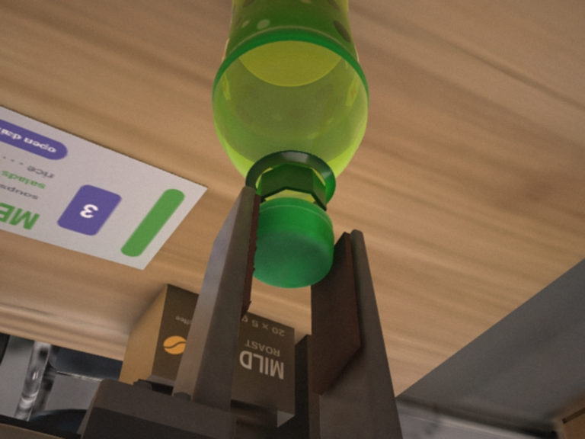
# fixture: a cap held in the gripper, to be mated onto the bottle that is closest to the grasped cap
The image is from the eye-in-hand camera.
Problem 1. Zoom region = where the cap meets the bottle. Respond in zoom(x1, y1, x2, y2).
zoom(250, 150, 370, 270)
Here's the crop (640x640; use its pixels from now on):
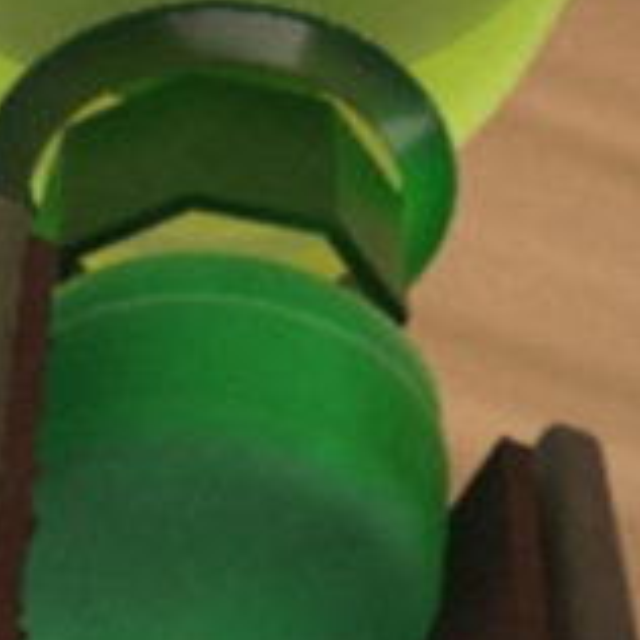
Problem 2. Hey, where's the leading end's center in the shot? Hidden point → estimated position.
x=213, y=416
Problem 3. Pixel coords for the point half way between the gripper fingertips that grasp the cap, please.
x=201, y=472
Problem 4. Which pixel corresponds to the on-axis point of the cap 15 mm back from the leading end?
x=195, y=601
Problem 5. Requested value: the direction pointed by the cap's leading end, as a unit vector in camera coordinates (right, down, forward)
[0.07, -0.72, 0.69]
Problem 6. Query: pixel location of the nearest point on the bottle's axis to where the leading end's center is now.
x=215, y=395
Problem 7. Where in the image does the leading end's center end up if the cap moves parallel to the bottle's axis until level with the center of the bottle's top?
x=213, y=356
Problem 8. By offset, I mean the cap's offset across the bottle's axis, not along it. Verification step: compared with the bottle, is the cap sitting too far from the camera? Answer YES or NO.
YES
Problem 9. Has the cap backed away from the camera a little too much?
Yes
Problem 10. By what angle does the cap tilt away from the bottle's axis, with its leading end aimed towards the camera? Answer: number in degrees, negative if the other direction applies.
+1
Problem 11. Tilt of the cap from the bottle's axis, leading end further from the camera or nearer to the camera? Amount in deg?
Nearer, 1 degree
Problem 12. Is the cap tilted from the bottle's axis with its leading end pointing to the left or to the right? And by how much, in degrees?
Right, 4 degrees
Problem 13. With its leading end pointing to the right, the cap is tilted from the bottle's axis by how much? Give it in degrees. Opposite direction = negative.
+4
